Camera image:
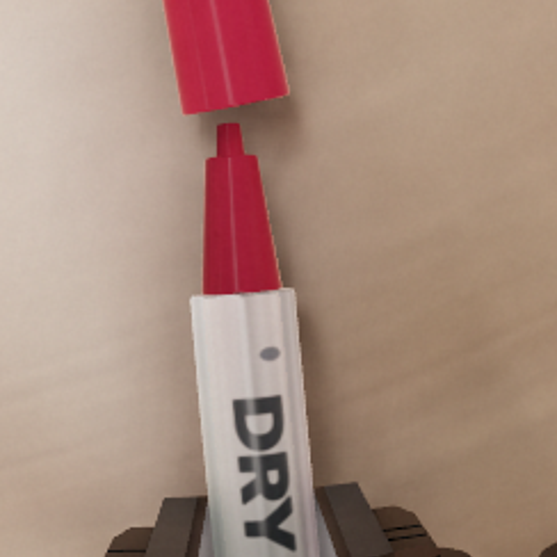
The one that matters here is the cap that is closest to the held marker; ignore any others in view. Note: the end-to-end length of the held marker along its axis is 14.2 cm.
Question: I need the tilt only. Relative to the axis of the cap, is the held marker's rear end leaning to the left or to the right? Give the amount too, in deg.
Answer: 7° left
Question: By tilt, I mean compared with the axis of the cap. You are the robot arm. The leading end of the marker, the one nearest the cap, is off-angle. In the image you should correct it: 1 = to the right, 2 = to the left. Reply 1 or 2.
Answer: 2
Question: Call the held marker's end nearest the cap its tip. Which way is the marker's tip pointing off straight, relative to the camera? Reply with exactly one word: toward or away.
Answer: away
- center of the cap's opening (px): x=236, y=105
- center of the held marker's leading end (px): x=228, y=124
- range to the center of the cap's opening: 14.5 cm
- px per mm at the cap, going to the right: 6.6
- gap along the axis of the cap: 3 mm
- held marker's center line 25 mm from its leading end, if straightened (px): x=261, y=282
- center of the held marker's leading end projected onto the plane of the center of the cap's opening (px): x=224, y=107
